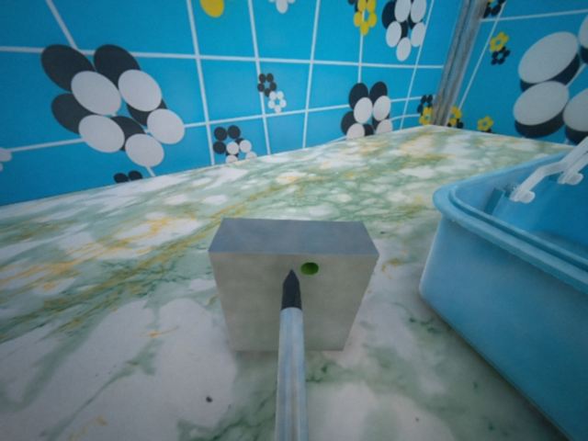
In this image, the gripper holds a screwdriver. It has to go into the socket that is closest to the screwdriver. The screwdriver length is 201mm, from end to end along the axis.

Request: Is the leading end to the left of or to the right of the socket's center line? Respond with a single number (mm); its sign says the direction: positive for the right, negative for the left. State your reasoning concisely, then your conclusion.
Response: Leading end at [291, 270], socket at [309, 268]
Gap along the axis ≈ 6.1 mm
Pushed straight in, it lands at [291, 257]
Its miss has a component of 17.5 px to the left
Scale that way ≈ 2.77 px/mm
Offset = 17.5 / 2.77 = 6.3 mm
Answer: -6.3

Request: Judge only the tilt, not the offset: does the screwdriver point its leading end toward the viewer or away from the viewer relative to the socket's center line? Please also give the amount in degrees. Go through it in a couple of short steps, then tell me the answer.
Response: If it were straight, the screwdriver would be seen about 48° from end-on
It's seen about 49° from end-on
Its back end leans 49 - 48 = 1° away from the viewer, so its leading end points toward the viewer
Answer: Toward, 1°

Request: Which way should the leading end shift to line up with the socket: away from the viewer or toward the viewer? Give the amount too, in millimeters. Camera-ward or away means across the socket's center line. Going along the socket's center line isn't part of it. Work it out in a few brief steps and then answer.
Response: Leading end at [291, 270], socket at [309, 268]
Gap along the axis ≈ 6.1 mm
Pushed straight in, it lands at [291, 257]
Its miss has a component of 12.7 px toward the viewer
Scale that way ≈ 1.98 px/mm
Offset = 12.7 / 1.98 = 6.4 mm
Answer: Away, 6.4 mm
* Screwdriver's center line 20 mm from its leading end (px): [291, 332]
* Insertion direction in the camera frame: [-0.02, -0.56, 0.83]
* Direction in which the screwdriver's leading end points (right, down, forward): [-0.01, -0.58, 0.82]
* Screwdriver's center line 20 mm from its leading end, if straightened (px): [292, 331]
